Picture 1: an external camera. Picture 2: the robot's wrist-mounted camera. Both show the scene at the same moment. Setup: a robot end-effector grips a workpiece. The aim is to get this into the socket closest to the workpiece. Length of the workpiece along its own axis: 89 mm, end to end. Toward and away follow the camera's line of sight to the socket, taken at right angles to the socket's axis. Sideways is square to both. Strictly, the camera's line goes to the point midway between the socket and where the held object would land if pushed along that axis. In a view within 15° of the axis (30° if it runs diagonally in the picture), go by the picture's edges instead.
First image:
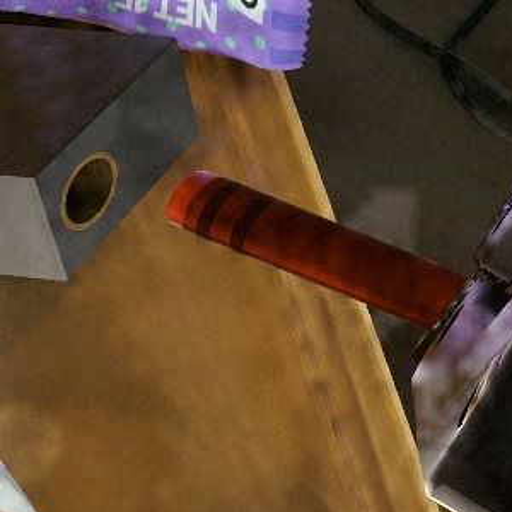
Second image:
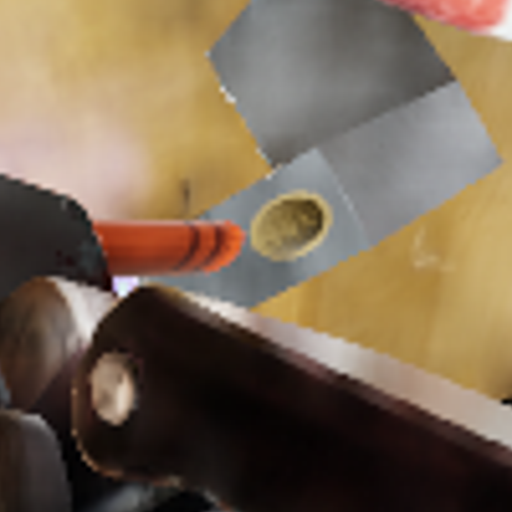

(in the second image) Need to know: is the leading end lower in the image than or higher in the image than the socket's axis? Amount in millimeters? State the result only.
higher, 2.4 mm

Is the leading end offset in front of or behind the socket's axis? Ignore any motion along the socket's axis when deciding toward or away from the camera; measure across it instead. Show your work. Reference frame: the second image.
The second image: leading end at (214, 247), socket at (289, 226)
The first image: leading end at (184, 195), socket at (89, 191)
Let g be the gap along the axis, d the offset away from the second image's camera, and s the offset downward in the second image
s ≈ -2.4 mm
In the second image it looks 10.8 mm out along the axis: 0.58 g + 0.81 d + 0.01 s = 10.8
In the first image it looks 12.7 mm out along the axis: 0.85 g + 0.45 d - 0.28 s = 12.7
Solving: g = 11.4 mm, d = 5.2 mm
=> behind

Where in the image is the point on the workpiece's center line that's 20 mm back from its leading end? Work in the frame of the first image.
(311, 246)

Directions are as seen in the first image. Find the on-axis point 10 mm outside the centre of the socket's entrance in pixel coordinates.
(154, 197)

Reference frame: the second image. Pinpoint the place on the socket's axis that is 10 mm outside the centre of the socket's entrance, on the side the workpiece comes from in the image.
(253, 245)

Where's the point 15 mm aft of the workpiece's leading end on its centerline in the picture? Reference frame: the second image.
(146, 249)

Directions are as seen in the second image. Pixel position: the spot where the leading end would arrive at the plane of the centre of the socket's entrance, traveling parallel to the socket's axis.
(258, 224)

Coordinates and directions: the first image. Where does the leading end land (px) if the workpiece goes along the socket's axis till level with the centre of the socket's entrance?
(111, 188)
